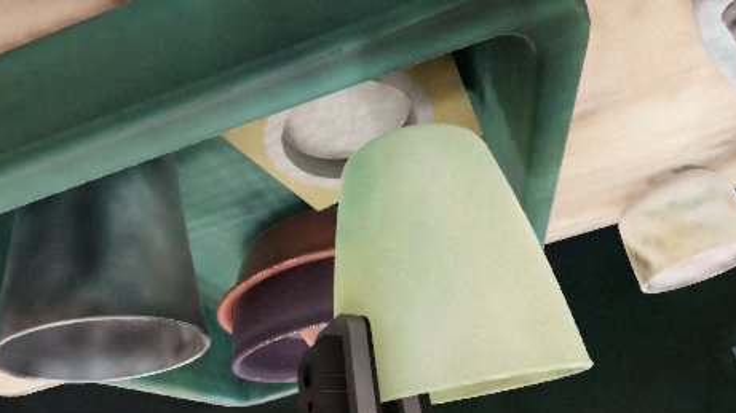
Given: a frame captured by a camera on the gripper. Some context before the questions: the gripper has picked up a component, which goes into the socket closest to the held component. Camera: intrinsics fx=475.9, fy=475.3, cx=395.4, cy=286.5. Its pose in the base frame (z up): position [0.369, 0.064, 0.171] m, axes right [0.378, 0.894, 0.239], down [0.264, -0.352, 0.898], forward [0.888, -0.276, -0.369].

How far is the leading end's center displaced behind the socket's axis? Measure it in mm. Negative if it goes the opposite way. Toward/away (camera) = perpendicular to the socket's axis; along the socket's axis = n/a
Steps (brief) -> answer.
Leading end at (413, 166), socket at (351, 136)
Gap along the axis ≈ 36.0 mm
Pushed straight in, it lands at (390, 92)
Its miss has a component of 29.9 px toward the viewer
Scale that way ≈ 1.72 px/mm
Offset = 29.9 / 1.72 = 17.4 mm
So: -17.4

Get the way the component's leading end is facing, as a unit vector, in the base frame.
[-0.06, 0.09, -0.99]

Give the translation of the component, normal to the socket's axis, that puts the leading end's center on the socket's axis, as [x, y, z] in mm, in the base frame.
[11.9, -23.8, 0.0]

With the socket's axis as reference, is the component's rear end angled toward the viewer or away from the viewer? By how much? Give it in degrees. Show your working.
If it were straight, the component would be seen about 55° from end-on
It's seen about 60° from end-on
Its rear end leans 60 - 55 = 5° away from the viewer, so its leading end points toward the viewer
So: 5° away

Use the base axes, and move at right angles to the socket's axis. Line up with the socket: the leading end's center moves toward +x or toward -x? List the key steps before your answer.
Move to the right ≈ -20.1 mm, along [0.25, 0.97, 0.00]
Move away from the viewer ≈ 17.4 mm, along [0.97, -0.25, 0.00]
x: -20.1 × 0.25 + 17.4 × 0.97 = 11.9 mm
So: +x

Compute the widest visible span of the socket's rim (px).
138

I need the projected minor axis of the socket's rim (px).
94

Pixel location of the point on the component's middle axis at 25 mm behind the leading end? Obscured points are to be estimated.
(426, 228)

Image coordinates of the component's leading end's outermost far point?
(419, 198)

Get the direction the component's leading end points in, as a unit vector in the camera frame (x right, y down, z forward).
[-0.18, -0.94, 0.29]

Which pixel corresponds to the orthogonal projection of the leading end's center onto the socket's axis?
(369, 206)
